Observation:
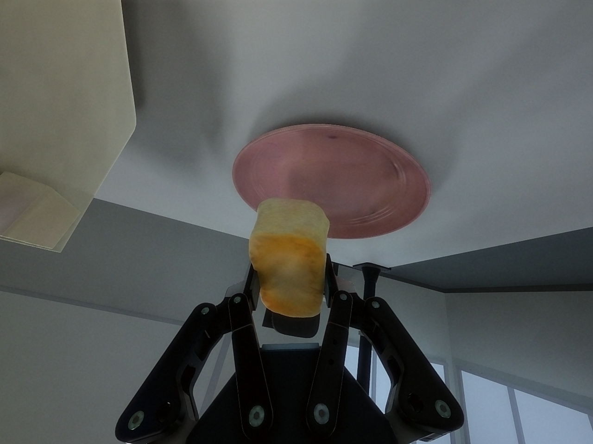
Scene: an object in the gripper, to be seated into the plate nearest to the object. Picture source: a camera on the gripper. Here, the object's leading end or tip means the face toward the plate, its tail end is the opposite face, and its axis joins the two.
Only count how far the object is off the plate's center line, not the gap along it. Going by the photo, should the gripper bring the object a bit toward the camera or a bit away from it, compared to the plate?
A bit away from the camera, 13 mm.

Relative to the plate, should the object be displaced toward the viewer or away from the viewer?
Away from the viewer

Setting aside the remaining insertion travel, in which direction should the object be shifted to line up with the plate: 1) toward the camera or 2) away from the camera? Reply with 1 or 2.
2

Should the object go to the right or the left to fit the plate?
It should go to the right.

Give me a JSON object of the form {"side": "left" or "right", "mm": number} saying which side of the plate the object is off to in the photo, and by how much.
{"side": "left", "mm": 18}

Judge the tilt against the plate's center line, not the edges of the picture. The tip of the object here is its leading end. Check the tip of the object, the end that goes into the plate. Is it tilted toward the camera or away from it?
Away from it

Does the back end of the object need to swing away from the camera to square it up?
Yes
